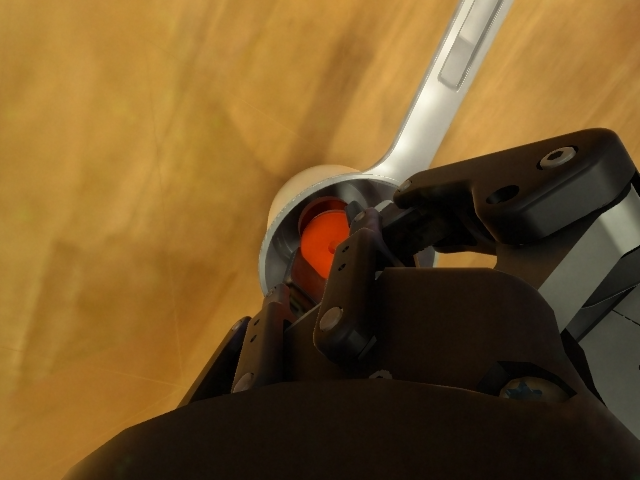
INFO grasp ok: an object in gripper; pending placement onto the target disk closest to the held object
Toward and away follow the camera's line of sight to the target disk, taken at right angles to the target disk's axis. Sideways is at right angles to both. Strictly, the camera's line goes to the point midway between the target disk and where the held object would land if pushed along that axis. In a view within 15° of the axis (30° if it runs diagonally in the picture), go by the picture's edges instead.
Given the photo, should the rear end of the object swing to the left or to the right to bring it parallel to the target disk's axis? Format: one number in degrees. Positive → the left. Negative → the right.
-10.9
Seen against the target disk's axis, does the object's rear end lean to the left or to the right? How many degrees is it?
Left, 10.9°
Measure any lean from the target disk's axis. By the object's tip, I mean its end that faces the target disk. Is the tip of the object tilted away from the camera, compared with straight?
Yes
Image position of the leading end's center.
x=336, y=242
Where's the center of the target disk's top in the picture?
x=330, y=229
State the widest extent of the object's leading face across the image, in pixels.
67 px
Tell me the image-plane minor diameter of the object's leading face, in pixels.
65 px
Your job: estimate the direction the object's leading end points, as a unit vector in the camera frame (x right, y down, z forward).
[0.13, -0.24, 0.96]
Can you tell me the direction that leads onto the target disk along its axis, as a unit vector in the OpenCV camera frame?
[-0.20, -0.40, 0.89]
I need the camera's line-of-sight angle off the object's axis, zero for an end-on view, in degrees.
14.9°
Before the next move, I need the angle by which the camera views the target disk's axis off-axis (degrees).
25.9°
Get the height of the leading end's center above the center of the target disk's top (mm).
18.2 mm
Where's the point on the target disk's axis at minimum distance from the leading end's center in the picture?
x=337, y=242
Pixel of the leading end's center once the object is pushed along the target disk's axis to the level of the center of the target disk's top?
x=329, y=230
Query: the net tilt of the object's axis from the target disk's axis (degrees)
21.5°
